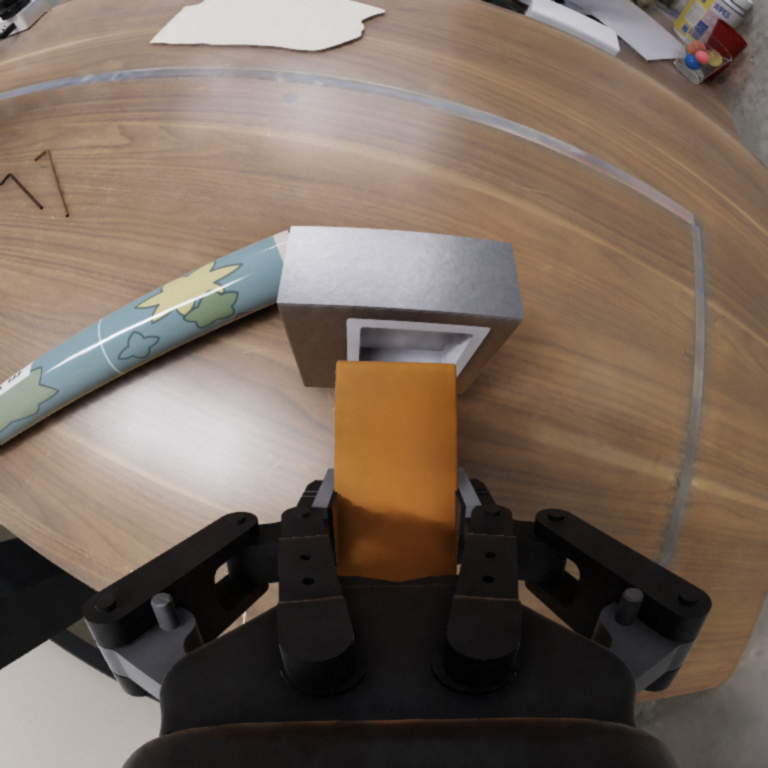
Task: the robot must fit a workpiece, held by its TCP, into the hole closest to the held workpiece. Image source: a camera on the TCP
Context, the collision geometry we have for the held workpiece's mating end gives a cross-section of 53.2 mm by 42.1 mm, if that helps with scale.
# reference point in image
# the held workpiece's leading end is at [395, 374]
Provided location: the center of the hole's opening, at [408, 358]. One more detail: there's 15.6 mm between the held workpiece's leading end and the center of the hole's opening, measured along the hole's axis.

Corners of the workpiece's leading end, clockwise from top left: [335, 358], [456, 362], [439, 386], [351, 384]
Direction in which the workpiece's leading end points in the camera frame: [0.03, -0.99, 0.17]
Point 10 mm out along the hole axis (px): [408, 378]
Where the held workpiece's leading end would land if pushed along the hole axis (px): [396, 340]
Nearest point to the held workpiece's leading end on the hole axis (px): [408, 389]
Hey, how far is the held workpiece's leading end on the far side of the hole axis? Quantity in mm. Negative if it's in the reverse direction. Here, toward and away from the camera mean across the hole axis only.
-18.9
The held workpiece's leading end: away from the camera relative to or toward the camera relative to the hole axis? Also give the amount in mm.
Toward, 18.9 mm
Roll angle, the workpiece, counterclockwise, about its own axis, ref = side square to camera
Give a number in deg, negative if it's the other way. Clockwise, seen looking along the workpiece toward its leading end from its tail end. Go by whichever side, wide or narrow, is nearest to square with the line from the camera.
0
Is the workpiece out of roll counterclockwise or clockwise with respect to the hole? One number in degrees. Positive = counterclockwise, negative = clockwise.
6
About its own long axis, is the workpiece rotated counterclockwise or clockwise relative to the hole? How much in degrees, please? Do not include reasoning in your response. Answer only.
Counterclockwise, 6°
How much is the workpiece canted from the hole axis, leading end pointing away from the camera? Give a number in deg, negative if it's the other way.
-10
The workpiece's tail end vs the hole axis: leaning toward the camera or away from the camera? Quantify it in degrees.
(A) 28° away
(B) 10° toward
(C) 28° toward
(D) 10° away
D
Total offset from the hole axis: 19.7 mm
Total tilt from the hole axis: 10°
